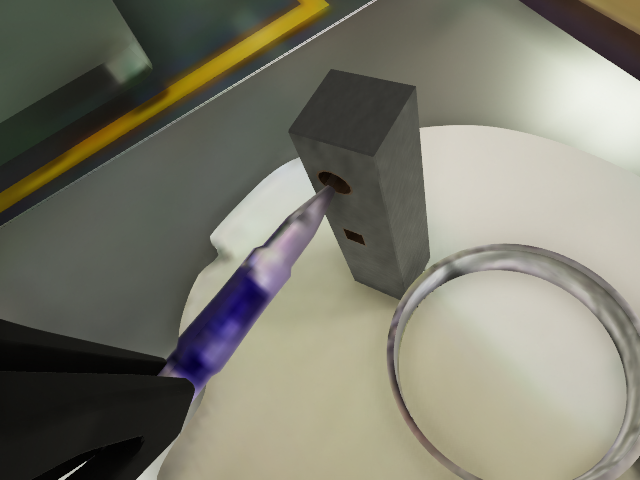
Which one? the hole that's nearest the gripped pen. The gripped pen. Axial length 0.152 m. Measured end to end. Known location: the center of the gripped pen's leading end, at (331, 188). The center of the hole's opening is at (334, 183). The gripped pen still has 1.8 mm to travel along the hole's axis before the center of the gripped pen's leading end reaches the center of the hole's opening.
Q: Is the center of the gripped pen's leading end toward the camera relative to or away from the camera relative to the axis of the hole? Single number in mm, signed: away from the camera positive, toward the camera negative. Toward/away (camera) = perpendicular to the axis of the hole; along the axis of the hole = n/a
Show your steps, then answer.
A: Leading end at (331, 188), hole at (334, 183)
Gap along the axis ≈ 1.8 mm
Pushed straight in, it lands at (334, 183)
Its miss has a component of 0.3 px toward the camera
Scale that way ≈ 1.58 px/mm
Offset = 0.3 / 1.58 = 0.2 mm
So: -0.2
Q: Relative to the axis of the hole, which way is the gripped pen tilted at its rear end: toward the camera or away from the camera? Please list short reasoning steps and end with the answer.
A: If it were straight, the gripped pen would be seen about 65° from end-on
It's seen about 69° from end-on
Its rear end leans 69 - 65 = 4° away from the camera, so its leading end points toward the camera
So: Away
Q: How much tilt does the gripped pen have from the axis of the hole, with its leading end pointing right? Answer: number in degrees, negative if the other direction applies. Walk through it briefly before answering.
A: Leading end at (331, 188)
50 mm back along its center line: (213, 339)
If it were straight, that would be at (230, 351)
The difference has a component of 20.9 px left
At about 4.15 px/mm, that's 20.9 / 4.15 = 5.0 mm
Its rear end leans asin(5.0 / 50) = 6° that way, so its leading end points right
So: 6
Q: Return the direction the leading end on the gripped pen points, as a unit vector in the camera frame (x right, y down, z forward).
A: [0.58, -0.77, 0.26]
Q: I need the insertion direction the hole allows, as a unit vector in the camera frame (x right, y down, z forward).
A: [0.49, -0.81, 0.32]
